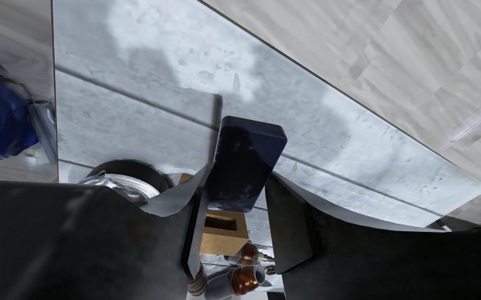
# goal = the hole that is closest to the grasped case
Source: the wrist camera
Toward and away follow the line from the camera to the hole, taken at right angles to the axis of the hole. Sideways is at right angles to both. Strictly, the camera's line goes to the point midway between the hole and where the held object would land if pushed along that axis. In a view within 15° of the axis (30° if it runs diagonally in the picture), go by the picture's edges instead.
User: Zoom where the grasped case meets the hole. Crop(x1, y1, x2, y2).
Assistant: crop(150, 110, 300, 260)
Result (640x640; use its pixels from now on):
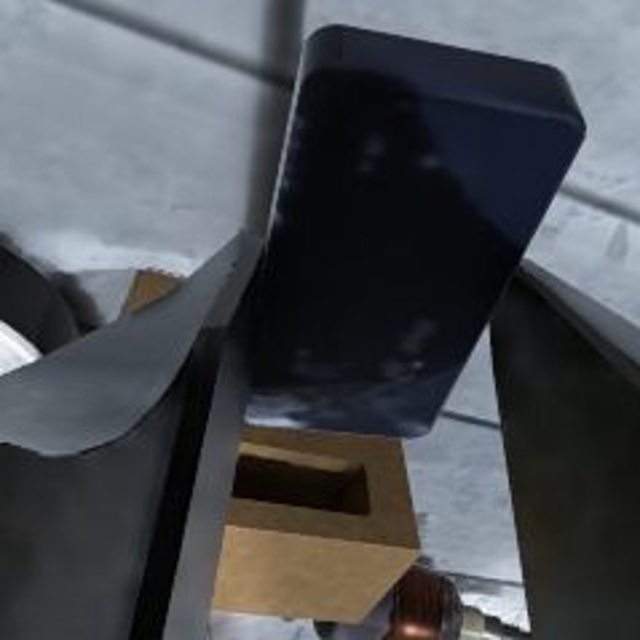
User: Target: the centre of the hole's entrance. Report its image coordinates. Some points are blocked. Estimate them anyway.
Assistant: (286, 476)
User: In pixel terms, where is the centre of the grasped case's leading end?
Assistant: (332, 407)
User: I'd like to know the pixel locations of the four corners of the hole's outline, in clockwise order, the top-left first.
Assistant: (199, 434), (364, 463), (372, 517), (194, 491)
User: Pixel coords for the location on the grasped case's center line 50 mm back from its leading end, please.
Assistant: (389, 246)
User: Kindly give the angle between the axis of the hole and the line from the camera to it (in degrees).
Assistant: 40 deg
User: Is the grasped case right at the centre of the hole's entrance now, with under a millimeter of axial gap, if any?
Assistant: No
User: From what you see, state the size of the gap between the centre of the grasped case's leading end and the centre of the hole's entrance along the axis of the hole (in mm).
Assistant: 24.8 mm
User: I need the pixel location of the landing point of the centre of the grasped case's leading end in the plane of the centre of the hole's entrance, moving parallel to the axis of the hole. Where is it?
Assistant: (286, 474)
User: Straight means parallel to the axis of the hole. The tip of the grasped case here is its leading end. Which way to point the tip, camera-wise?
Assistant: Toward the camera.
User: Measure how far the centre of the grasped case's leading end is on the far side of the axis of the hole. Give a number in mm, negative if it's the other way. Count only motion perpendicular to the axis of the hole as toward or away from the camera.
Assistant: +0.5
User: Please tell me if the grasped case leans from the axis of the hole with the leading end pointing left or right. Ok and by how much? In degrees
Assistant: Right, 8 deg
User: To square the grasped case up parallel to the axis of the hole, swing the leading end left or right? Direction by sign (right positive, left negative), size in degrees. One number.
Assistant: -8
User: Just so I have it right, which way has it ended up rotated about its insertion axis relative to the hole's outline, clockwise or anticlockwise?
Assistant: Clockwise
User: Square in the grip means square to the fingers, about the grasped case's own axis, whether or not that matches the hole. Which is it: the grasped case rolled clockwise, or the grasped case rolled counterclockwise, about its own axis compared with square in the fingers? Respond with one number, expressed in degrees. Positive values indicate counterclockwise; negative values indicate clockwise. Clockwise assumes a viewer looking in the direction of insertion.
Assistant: +1
